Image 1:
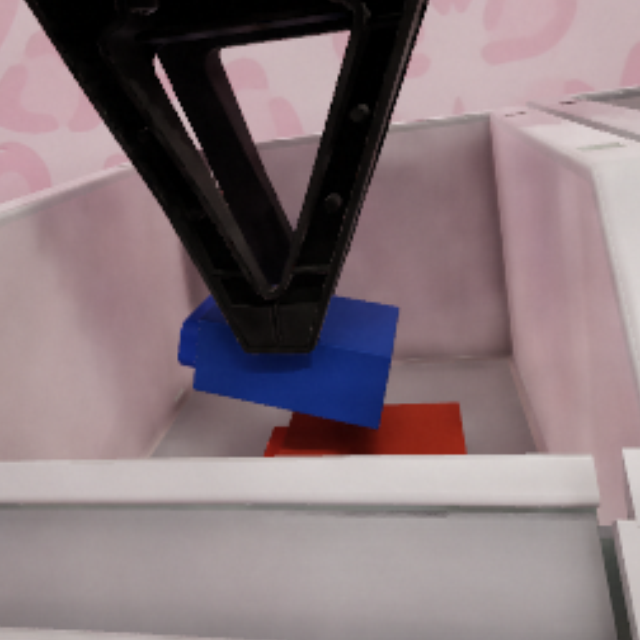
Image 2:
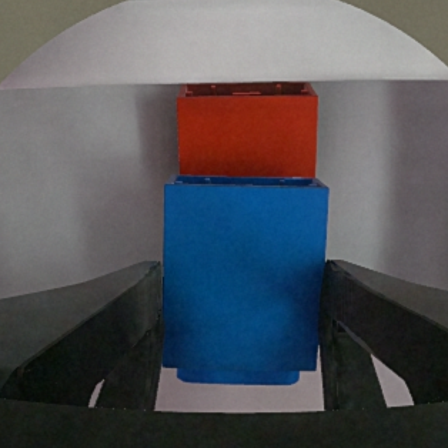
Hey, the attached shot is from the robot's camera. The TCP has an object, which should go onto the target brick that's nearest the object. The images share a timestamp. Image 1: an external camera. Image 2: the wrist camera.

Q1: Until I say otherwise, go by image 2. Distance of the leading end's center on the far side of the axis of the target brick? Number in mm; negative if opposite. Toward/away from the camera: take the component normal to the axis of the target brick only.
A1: 15.0

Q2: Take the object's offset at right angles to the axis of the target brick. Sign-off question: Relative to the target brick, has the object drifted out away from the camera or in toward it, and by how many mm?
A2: Out away from the camera, 15.0 mm

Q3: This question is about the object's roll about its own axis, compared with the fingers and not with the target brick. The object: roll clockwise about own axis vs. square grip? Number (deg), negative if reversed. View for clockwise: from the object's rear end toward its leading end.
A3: 2

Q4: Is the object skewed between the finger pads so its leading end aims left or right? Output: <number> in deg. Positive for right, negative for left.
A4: 0

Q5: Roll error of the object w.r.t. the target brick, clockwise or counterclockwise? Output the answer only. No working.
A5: clockwise

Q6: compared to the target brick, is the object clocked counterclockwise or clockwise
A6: clockwise

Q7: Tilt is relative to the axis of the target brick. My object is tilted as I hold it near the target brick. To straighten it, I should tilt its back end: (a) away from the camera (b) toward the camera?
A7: a
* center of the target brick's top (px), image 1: [370, 434]
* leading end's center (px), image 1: [296, 379]
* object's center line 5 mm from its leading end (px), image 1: [299, 358]
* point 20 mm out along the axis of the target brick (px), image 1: [361, 348]
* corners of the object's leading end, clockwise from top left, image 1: [231, 338], [388, 370], [378, 431], [192, 390]
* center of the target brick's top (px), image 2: [248, 177]
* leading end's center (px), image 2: [241, 262]
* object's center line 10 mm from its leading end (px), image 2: [242, 274]
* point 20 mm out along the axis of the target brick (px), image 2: [250, 213]
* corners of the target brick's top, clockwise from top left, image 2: [175, 96], [319, 95], [312, 251], [181, 251]
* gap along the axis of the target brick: 13.0 mm
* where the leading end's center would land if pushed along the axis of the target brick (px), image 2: [241, 236]
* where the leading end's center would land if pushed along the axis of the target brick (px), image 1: [303, 433]

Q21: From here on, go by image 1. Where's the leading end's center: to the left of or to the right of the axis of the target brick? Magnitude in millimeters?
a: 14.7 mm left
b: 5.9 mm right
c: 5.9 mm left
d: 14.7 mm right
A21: a

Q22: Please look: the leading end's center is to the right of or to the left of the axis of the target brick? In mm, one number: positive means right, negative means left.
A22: -14.7
